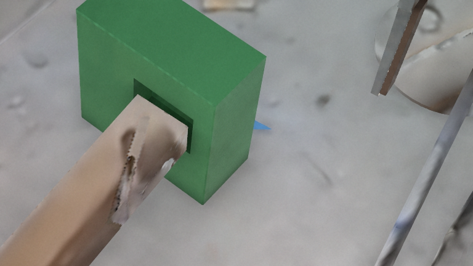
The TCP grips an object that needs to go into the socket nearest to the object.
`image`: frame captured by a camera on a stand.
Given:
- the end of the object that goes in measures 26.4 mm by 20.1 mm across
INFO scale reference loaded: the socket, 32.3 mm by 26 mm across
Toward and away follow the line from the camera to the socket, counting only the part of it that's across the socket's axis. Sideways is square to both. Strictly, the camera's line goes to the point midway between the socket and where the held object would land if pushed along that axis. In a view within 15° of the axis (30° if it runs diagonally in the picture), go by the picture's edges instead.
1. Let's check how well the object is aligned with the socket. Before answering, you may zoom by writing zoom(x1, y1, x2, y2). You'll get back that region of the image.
zoom(10, 16, 260, 266)
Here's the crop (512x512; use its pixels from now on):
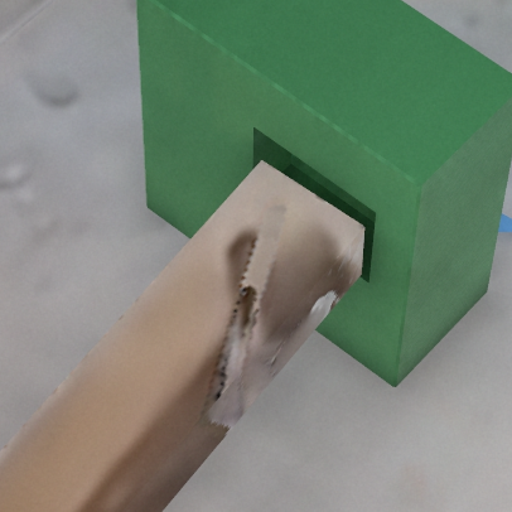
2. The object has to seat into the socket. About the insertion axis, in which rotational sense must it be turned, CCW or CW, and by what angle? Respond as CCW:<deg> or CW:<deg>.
CCW:1.9
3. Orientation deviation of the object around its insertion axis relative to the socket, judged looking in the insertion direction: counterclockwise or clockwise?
clockwise
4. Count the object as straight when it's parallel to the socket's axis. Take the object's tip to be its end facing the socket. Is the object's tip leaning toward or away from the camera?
It's leaning toward the camera.
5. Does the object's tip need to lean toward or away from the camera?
It needs to lean away from the camera.
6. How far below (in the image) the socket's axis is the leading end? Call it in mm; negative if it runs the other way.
+1.8
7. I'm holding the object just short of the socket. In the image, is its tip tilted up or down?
Up
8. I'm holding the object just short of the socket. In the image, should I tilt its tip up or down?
Down
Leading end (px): [313, 216]
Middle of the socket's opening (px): [312, 206]
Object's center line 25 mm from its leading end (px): [236, 300]
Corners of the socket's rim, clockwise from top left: [253, 126], [376, 212], [369, 283], [252, 199]
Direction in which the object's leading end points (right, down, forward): [0.59, -0.68, 0.43]
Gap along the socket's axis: 1.1 mm
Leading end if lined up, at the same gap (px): [308, 209]
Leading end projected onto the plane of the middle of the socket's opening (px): [317, 213]
